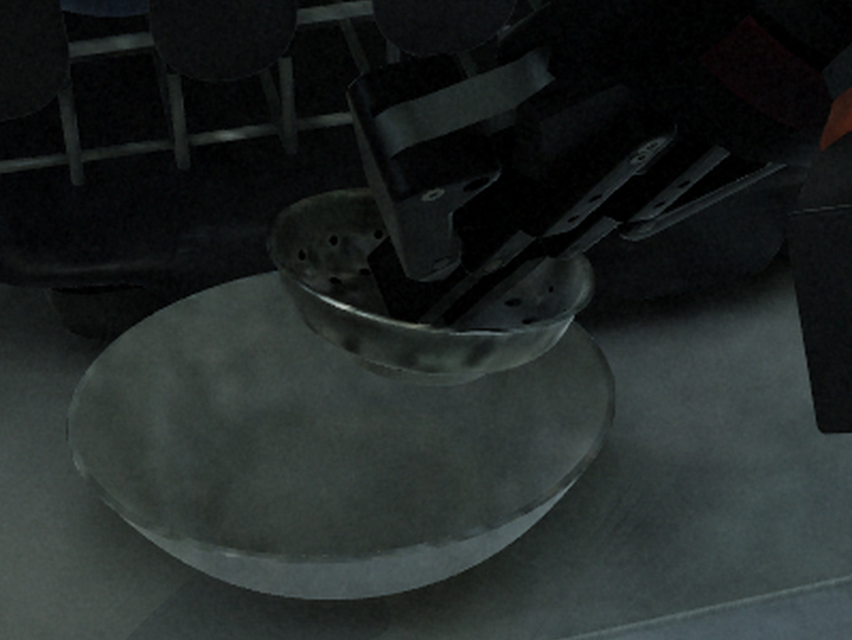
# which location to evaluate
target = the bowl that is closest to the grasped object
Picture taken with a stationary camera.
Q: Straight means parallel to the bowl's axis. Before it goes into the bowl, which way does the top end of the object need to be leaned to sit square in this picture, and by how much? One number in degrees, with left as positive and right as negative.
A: 12°

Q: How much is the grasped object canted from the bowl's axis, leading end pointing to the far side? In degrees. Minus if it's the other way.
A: -4

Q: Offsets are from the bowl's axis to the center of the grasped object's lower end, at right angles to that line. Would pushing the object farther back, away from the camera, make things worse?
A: No

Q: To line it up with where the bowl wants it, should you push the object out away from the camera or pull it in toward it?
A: Push out

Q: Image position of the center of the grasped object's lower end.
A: (415,348)

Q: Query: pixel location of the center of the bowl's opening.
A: (340,398)

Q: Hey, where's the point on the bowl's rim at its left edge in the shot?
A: (81,418)

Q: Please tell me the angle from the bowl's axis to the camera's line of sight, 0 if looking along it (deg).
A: 57 degrees

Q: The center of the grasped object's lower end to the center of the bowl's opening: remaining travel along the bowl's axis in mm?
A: 14.0 mm

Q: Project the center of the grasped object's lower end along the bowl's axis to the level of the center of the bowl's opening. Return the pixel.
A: (418,396)

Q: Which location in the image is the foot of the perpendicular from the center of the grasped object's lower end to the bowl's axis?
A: (336,351)

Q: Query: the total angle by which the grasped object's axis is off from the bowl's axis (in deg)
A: 13 degrees
